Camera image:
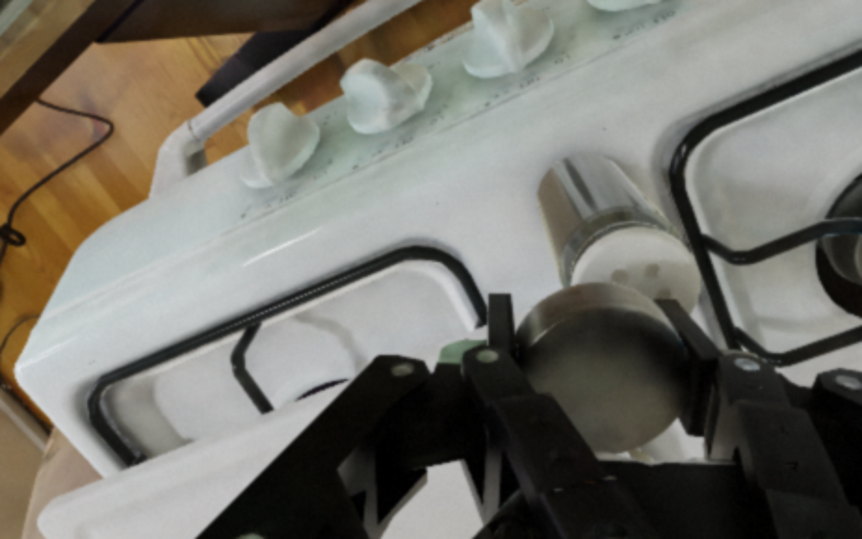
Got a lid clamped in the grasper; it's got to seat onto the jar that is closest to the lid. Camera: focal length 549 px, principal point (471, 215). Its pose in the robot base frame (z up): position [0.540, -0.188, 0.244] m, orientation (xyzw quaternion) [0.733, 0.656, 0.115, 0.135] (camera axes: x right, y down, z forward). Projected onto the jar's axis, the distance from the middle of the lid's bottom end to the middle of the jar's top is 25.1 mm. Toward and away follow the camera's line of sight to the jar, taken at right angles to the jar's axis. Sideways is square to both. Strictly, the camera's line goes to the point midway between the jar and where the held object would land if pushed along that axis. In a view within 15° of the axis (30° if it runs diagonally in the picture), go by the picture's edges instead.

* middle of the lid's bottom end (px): (591, 354)
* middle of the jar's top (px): (637, 292)
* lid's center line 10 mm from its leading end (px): (599, 376)
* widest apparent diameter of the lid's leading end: 164 px
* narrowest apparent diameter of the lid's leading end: 138 px
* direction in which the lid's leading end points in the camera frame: [0.01, -0.33, 0.95]
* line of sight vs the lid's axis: 35°
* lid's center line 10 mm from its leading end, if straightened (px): (599, 377)
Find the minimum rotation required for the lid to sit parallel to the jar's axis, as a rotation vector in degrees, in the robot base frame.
[0, 1, 0]
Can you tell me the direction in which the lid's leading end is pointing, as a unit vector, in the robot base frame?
[0.02, 0.00, -1.00]
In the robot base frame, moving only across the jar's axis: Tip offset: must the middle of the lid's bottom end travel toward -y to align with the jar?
no
